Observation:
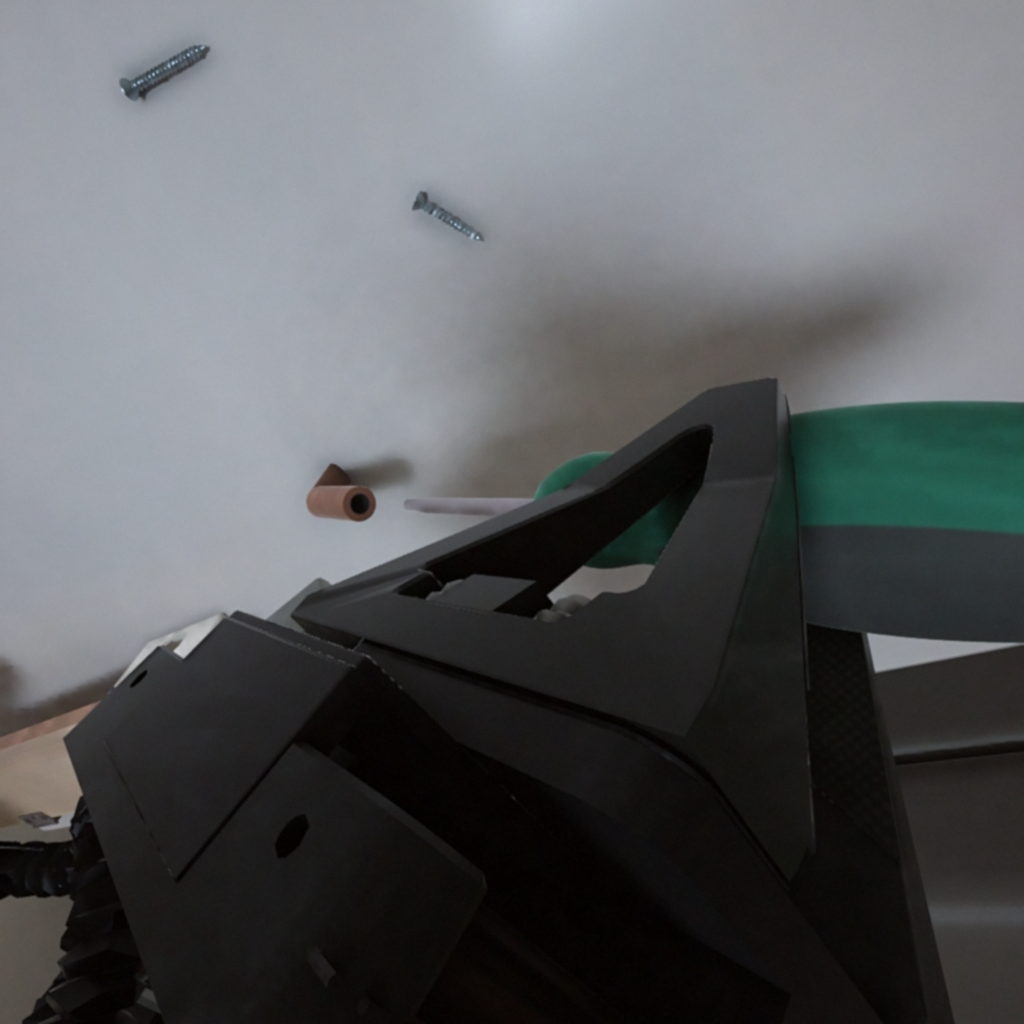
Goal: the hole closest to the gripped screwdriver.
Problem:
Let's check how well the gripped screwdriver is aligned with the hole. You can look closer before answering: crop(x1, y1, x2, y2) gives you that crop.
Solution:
crop(290, 420, 490, 620)
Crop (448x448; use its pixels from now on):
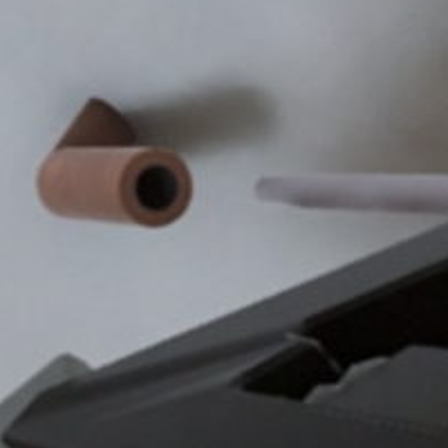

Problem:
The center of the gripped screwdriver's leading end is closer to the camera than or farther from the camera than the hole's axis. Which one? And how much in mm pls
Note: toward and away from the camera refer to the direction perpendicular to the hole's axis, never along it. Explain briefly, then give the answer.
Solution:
Leading end at (256, 189), hole at (156, 188)
Gap along the axis ≈ 43.4 mm
Pushed straight in, it lands at (136, 183)
Its miss has a component of 20.1 px closer to the camera
Scale that way ≈ 5.33 px/mm
Offset = 20.1 / 5.33 = 3.8 mm
Answer: closer, 3.8 mm

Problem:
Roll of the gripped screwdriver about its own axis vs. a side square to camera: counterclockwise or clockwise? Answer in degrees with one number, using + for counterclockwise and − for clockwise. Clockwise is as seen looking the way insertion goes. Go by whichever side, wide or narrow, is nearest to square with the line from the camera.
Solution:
-3

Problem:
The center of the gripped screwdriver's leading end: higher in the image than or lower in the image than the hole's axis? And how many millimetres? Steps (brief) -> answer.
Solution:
Leading end at (256, 189), hole at (156, 188)
Gap along the axis ≈ 43.4 mm
Pushed straight in, it lands at (136, 183)
Its miss has a component of 3.7 px up in the image
Scale that way ≈ 5.67 px/mm
Offset = 3.7 / 5.67 = 0.7 mm
Answer: higher, 0.7 mm

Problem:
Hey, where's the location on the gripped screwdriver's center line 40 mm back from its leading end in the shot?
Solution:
(408, 192)

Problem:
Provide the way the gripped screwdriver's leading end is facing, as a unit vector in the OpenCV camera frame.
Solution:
[-0.63, -0.02, 0.78]

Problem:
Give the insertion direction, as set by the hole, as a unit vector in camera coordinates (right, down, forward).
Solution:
[-0.62, -0.03, 0.78]

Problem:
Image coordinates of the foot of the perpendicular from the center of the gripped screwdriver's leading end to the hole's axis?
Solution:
(278, 195)
